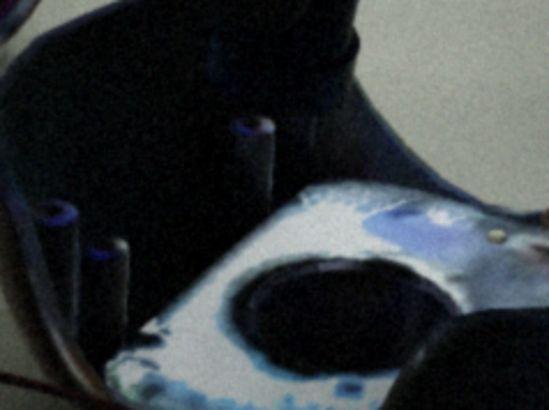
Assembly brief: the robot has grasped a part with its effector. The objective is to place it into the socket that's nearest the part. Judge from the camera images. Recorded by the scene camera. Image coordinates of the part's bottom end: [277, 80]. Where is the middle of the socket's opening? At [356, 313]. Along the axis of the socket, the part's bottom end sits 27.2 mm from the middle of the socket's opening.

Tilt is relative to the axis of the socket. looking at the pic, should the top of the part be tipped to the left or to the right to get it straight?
left
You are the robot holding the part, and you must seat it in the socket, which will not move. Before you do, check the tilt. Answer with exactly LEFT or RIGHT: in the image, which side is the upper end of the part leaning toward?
RIGHT
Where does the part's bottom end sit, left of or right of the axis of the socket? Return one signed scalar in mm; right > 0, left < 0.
-10.6
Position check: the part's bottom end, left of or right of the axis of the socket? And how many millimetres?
10.6 mm left
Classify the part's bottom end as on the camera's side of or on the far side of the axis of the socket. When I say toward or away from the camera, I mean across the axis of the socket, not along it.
Far side
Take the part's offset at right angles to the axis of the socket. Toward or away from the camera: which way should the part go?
Toward the camera
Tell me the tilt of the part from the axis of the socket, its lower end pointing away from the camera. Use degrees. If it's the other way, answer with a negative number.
5.4
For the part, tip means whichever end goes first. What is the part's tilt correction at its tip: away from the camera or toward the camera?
The tip needs 5.4° toward the camera.
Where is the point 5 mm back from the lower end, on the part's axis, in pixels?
[285, 42]
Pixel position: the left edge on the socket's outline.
[249, 306]
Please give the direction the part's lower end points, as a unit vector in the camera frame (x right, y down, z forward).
[-0.20, 0.83, 0.53]
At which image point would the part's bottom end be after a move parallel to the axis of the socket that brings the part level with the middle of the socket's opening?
[263, 293]
